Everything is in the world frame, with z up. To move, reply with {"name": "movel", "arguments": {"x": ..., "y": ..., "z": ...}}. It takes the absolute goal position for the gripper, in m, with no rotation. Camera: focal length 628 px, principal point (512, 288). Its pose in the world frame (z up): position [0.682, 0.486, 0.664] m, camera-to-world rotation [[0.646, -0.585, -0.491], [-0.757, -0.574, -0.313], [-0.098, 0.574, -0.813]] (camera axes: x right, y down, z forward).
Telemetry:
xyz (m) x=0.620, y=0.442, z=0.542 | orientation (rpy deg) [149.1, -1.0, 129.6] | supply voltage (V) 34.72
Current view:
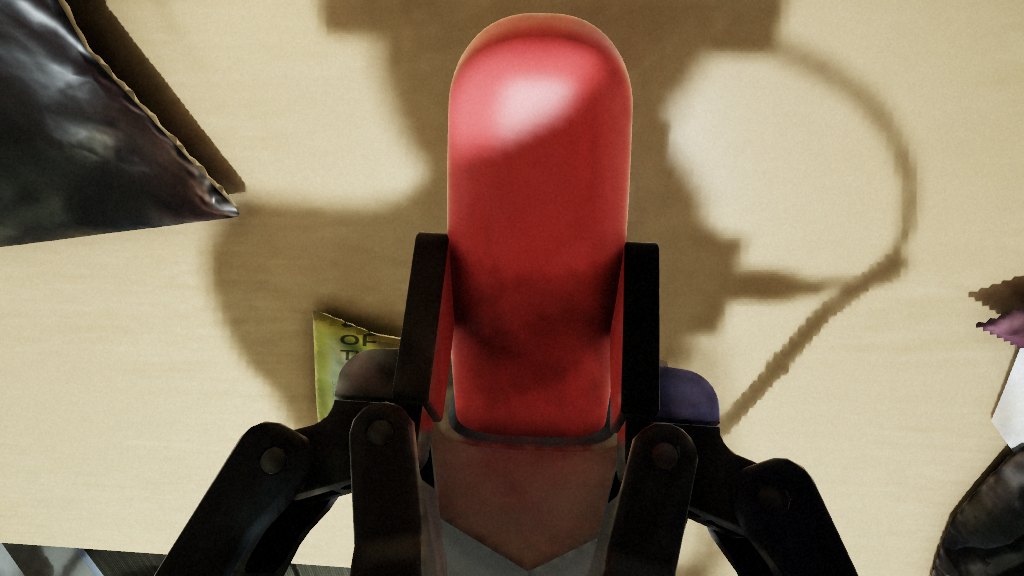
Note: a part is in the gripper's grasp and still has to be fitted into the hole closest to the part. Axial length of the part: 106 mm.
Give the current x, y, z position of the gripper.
x=0.620, y=0.442, z=0.542
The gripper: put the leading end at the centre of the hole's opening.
{"name": "movel", "arguments": {"x": 0.619, "y": 0.441, "z": 0.542}}
